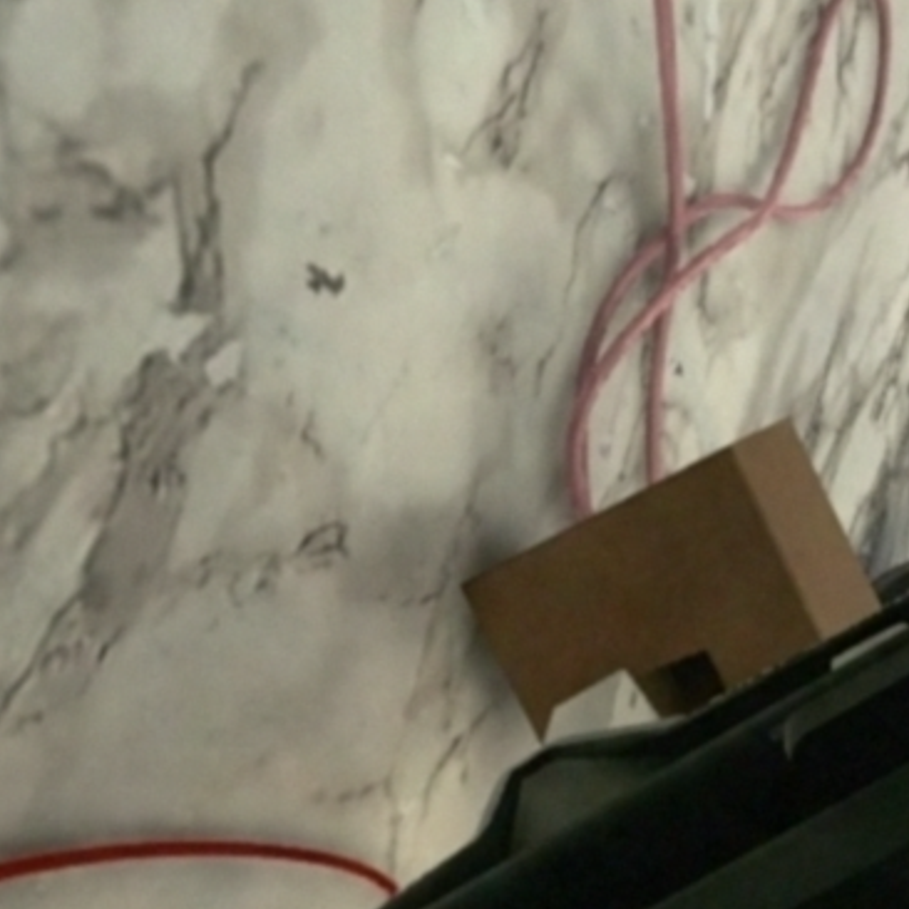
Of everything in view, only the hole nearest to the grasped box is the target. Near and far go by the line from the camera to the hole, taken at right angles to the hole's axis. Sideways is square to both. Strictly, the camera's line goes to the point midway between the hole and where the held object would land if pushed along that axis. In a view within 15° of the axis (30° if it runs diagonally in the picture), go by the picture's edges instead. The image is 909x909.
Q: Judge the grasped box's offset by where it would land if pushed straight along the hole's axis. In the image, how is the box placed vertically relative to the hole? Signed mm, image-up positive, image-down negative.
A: +7 mm

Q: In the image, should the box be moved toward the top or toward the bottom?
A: Bottom

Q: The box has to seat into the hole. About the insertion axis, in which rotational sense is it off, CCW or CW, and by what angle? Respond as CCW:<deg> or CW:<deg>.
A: CCW:2

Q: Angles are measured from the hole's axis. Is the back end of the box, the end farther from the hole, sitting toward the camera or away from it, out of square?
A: Toward the camera

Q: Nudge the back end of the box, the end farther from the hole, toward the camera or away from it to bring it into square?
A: Away from it

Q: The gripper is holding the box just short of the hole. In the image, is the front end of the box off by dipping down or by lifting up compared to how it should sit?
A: up

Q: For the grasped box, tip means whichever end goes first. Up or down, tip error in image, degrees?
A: Up 19°
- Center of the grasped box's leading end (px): (634, 749)
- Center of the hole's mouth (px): (705, 740)
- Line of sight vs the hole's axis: 38°
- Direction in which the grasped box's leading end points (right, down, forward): [0.11, -0.41, 0.91]
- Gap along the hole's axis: 0.020 m
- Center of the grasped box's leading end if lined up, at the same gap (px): (656, 782)
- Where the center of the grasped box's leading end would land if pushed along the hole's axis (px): (684, 709)
